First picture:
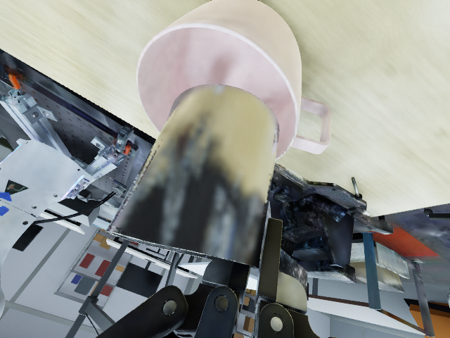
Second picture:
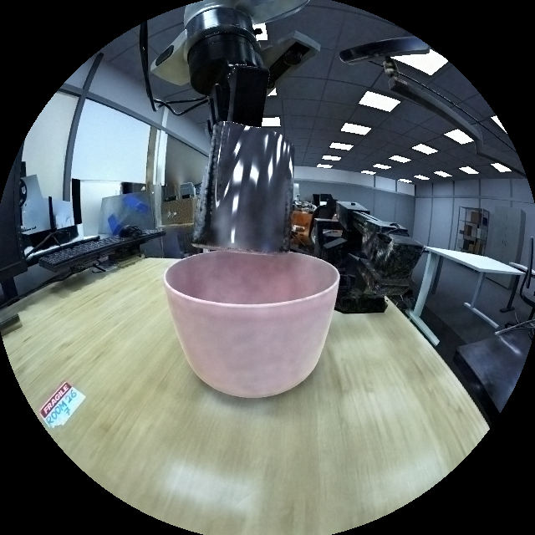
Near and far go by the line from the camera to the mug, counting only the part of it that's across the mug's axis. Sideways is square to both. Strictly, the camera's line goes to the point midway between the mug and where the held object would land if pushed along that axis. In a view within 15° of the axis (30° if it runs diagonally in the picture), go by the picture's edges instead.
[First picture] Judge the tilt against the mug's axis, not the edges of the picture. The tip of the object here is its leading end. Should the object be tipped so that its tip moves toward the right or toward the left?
Its tip should move toward the right.

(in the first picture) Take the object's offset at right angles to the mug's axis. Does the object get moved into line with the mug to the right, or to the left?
left

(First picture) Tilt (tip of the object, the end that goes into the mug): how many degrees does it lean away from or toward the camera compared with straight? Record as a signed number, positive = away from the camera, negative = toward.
-5°

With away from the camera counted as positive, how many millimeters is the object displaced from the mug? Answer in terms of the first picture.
-9.4 mm
